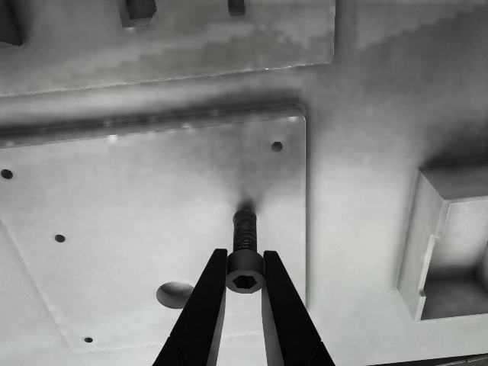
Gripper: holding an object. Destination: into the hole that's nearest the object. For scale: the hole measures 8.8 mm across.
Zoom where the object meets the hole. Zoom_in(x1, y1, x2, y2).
zoom_in(170, 170, 290, 290)
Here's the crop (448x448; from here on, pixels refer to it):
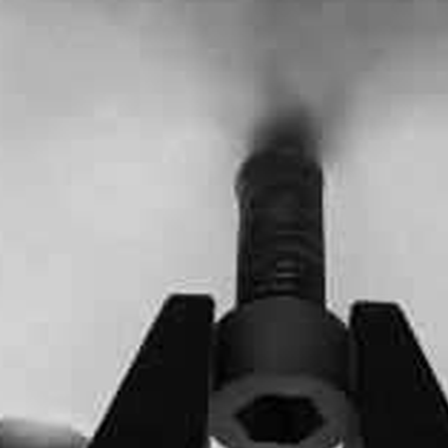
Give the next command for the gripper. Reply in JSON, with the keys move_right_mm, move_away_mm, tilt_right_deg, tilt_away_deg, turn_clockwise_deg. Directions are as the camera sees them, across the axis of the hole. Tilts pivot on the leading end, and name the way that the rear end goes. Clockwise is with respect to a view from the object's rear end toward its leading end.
{"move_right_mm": -0.2, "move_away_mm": 1.9, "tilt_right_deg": 4, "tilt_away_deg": -6, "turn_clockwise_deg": 0}
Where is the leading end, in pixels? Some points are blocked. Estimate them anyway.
[281, 179]
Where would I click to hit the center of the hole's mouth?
[280, 184]
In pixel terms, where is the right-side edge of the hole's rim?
[324, 179]
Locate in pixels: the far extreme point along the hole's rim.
[283, 218]
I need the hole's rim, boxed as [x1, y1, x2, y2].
[235, 148, 324, 218]
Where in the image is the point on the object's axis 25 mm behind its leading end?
[279, 386]
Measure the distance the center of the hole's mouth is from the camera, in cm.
14.9 cm
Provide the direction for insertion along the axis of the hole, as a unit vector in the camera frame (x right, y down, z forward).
[-0.06, -0.55, 0.83]
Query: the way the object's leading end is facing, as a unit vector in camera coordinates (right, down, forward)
[0.01, -0.64, 0.77]
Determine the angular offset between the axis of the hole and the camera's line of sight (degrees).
39°
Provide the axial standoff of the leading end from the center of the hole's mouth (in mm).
1.8 mm
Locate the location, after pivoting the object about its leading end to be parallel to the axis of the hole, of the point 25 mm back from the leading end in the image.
[299, 364]
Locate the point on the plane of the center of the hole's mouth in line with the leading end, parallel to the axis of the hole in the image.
[280, 168]
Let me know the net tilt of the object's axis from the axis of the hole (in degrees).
7°
